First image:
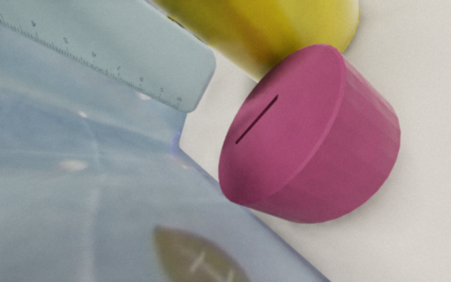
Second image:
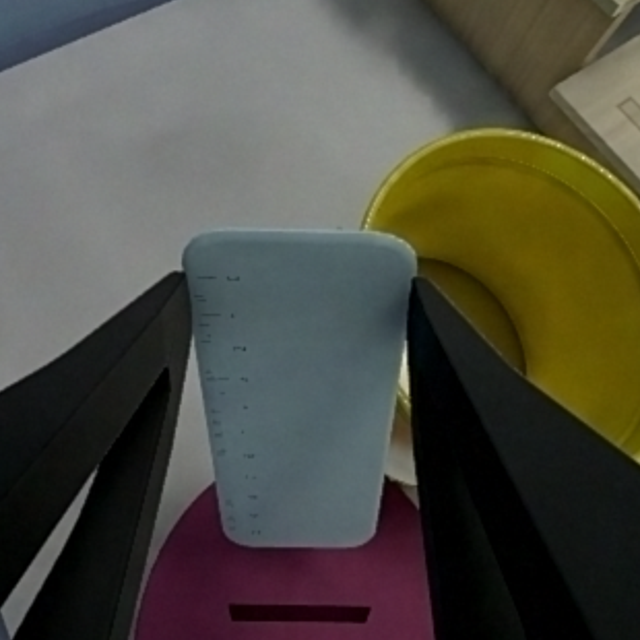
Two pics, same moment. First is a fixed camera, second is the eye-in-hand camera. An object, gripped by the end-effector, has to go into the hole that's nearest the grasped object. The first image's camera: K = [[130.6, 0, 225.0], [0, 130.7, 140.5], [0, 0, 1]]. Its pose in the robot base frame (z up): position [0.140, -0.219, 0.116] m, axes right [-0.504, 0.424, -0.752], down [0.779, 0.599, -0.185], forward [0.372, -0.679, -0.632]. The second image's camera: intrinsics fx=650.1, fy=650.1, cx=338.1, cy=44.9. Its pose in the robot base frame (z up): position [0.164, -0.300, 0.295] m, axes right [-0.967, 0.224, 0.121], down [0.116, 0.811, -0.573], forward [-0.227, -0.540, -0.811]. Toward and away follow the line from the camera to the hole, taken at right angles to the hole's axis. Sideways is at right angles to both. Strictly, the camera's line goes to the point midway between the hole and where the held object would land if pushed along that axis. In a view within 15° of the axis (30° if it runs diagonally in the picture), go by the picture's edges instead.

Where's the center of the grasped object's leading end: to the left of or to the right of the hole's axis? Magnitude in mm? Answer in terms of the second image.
Right, 1 mm

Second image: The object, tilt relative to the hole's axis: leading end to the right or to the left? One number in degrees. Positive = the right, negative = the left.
-1

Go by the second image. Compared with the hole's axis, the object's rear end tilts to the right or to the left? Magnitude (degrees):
Right, 1°

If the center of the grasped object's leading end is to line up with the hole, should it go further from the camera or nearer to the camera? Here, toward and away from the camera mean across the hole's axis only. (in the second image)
Nearer

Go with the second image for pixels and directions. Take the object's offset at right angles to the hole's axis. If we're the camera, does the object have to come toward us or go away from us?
toward us

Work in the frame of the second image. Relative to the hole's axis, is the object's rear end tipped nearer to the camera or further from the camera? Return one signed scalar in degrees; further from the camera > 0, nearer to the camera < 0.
-3

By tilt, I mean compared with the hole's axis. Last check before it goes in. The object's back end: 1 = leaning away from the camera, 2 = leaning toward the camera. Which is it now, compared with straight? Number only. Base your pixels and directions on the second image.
2

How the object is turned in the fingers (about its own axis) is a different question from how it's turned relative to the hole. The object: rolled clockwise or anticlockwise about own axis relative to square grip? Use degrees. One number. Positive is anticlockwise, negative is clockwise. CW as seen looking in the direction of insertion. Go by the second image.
1

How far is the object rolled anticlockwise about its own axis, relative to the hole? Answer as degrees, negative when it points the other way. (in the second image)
1

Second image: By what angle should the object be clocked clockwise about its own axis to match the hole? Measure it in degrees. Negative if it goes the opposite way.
1
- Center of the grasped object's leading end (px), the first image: (204, 92)
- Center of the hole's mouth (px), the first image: (253, 123)
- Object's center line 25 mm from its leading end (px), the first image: (157, 64)
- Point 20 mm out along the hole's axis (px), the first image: (224, 106)
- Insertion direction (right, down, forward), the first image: [0.86, 0.42, 0.29]
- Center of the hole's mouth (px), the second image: (299, 613)
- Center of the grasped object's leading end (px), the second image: (299, 545)
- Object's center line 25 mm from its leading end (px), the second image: (299, 503)
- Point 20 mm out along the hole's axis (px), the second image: (297, 582)
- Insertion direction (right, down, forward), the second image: [-0.02, 0.86, 0.51]
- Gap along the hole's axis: 33 mm
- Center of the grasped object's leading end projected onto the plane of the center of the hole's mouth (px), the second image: (300, 600)
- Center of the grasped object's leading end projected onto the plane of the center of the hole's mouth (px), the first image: (253, 120)

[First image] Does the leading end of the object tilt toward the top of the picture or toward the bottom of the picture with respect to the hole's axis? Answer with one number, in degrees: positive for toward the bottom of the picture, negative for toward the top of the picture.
0
